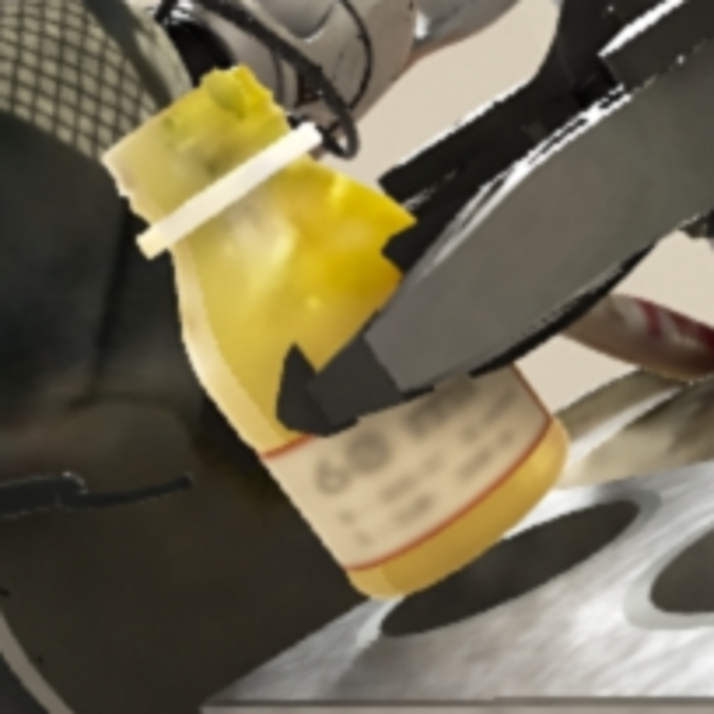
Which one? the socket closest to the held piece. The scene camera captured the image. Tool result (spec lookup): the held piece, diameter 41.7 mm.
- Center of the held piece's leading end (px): (473,522)
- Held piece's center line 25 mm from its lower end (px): (383,399)
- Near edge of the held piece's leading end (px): (490,554)
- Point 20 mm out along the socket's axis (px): (460,453)
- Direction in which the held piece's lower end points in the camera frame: [0.56, 0.81, 0.16]
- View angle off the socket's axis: 78°
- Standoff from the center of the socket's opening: 9 mm
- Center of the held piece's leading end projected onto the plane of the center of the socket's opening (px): (496,573)
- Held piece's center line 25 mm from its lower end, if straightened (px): (410,381)
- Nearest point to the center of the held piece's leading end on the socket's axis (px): (487,513)
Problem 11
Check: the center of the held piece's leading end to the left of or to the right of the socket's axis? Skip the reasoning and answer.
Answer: Left
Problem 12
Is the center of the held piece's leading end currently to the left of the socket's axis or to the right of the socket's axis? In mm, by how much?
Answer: Left, 3 mm
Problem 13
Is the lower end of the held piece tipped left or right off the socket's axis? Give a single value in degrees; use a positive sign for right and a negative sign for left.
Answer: 11
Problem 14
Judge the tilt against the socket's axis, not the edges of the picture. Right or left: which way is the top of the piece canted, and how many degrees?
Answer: Left, 11 degrees
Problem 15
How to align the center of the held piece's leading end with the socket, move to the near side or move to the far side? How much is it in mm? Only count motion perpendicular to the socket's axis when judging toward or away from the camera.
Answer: Can't tell exactly from this view: somewhere between 8 mm to the near side and 4 mm to the far side. A closer look or another angle would help.
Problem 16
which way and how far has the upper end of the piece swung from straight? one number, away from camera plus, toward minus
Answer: -6°
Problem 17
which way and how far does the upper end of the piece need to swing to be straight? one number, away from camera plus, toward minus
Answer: +6°
